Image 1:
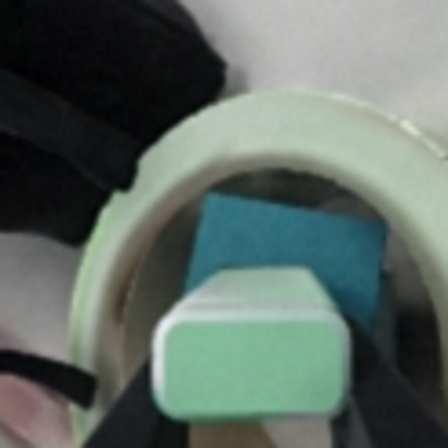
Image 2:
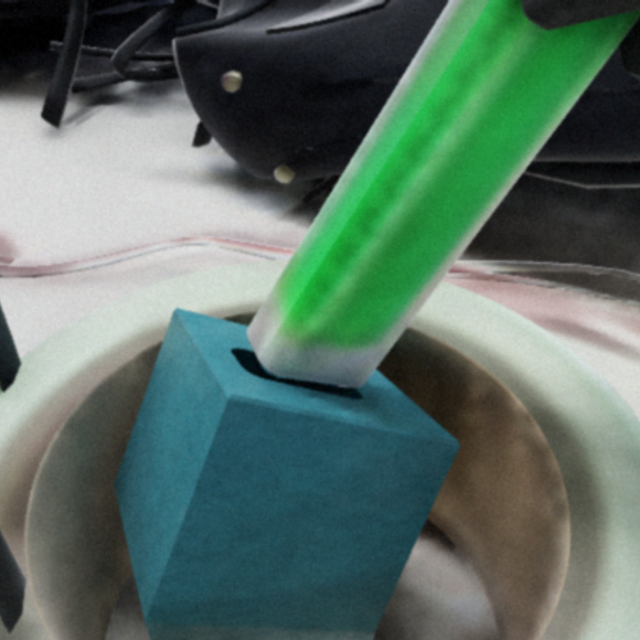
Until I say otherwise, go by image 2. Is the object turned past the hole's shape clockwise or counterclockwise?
counterclockwise

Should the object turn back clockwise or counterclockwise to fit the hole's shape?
clockwise

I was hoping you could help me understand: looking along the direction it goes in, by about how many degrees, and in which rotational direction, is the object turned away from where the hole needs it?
10.7° counterclockwise

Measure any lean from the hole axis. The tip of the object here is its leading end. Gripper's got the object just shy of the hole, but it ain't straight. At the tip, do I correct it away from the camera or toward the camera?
Toward

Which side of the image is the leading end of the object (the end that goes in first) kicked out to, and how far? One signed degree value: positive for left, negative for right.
11.2°
